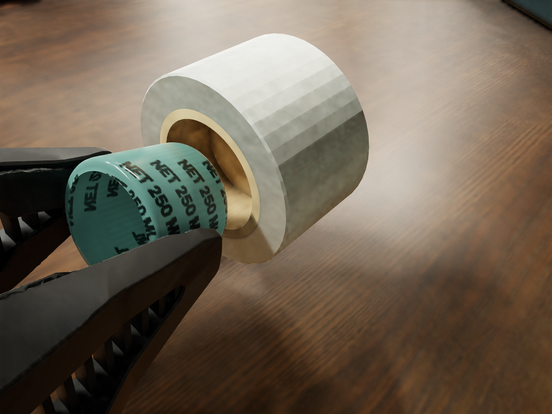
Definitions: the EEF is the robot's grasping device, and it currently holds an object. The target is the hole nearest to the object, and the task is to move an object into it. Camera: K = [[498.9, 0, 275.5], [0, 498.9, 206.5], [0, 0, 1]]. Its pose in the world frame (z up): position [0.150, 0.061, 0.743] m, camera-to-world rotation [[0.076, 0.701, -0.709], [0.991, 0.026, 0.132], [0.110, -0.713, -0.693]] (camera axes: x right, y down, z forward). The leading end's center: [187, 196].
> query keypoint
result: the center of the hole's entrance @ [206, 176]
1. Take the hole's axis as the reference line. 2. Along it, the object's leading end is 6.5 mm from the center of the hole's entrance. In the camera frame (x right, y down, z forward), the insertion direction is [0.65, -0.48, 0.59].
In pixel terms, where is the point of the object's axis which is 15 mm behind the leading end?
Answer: [147, 211]

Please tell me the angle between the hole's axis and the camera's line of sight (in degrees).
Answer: 58

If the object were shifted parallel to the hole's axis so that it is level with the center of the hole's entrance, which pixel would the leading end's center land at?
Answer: [204, 186]

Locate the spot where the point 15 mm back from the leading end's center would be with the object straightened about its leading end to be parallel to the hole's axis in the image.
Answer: [144, 223]

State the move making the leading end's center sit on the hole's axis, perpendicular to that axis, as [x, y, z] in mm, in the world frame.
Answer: [0.7, 0.7, 4.3]

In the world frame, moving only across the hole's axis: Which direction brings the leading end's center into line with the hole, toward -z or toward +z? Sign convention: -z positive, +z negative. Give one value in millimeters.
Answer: -4.3

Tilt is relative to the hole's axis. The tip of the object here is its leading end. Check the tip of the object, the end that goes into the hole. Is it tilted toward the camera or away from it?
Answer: Away from it

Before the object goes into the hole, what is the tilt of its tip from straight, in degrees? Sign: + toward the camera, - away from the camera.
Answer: -16°

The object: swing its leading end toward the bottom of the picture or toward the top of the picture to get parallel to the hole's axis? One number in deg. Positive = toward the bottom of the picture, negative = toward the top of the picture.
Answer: -8

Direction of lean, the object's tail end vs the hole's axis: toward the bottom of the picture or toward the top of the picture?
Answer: Up

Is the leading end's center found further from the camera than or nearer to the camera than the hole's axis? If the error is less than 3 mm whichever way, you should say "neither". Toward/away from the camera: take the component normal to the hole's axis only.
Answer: Further

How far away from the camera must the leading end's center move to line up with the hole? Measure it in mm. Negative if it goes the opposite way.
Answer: -4.0

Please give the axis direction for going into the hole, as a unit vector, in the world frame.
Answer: [-0.71, 0.71, 0.00]

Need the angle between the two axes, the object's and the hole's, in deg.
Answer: 17
